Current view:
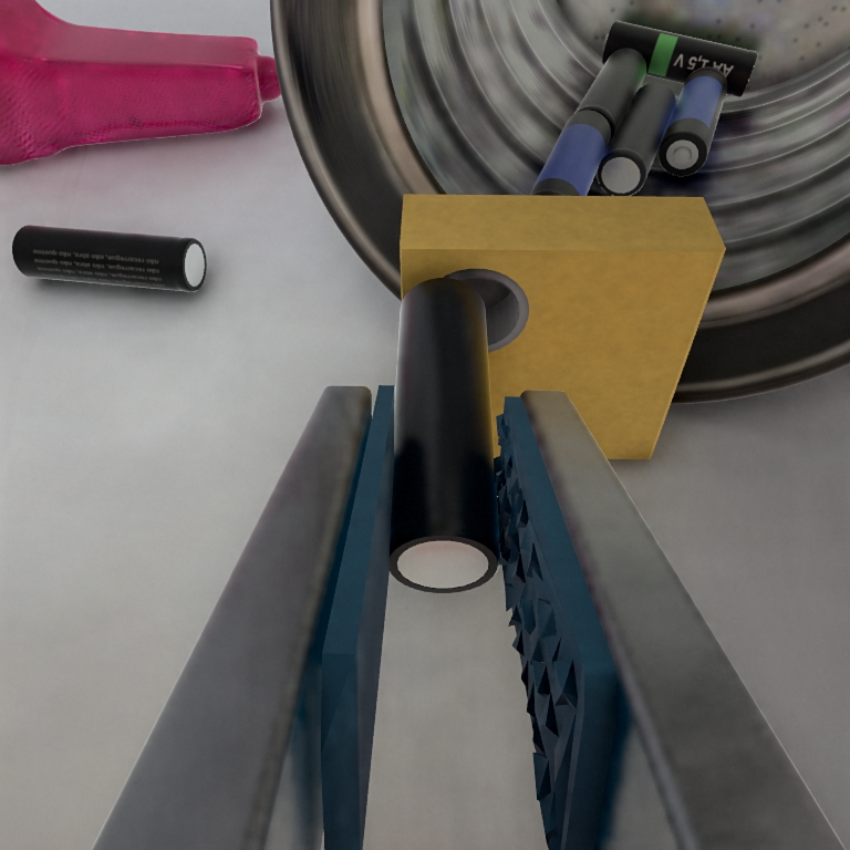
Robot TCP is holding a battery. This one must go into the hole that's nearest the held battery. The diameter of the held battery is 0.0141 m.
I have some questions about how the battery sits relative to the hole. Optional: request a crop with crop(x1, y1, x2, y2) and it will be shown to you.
crop(300, 210, 740, 650)
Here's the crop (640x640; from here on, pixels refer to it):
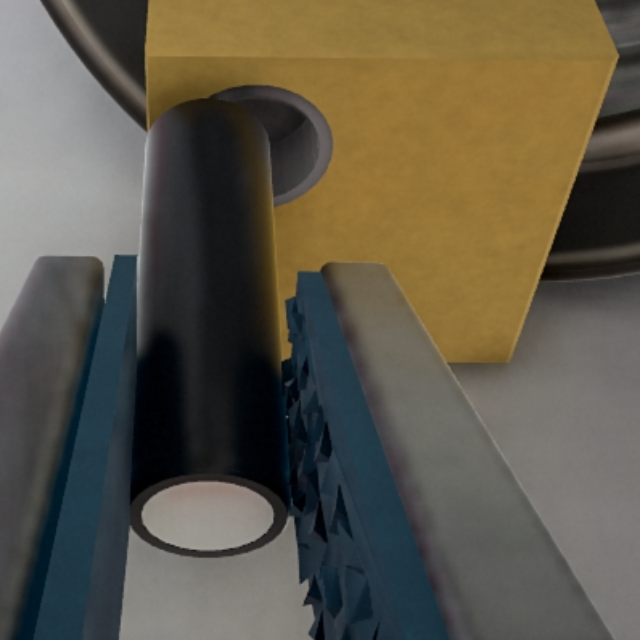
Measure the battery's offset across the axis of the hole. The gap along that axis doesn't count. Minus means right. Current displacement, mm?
5.3 mm
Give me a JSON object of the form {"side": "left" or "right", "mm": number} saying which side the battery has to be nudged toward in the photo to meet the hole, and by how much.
{"side": "right", "mm": 5.3}
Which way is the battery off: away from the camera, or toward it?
toward
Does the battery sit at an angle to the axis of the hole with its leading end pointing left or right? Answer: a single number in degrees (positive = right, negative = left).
0
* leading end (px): [207, 137]
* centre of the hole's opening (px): [253, 150]
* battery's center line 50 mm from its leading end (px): [207, 514]
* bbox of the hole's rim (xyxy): [187, 96, 320, 200]
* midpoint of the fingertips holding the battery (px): [208, 361]
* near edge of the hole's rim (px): [253, 95]
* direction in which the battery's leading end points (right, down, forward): [0.02, -0.74, 0.67]
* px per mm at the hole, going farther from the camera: 6.7
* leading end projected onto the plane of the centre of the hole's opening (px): [207, 132]
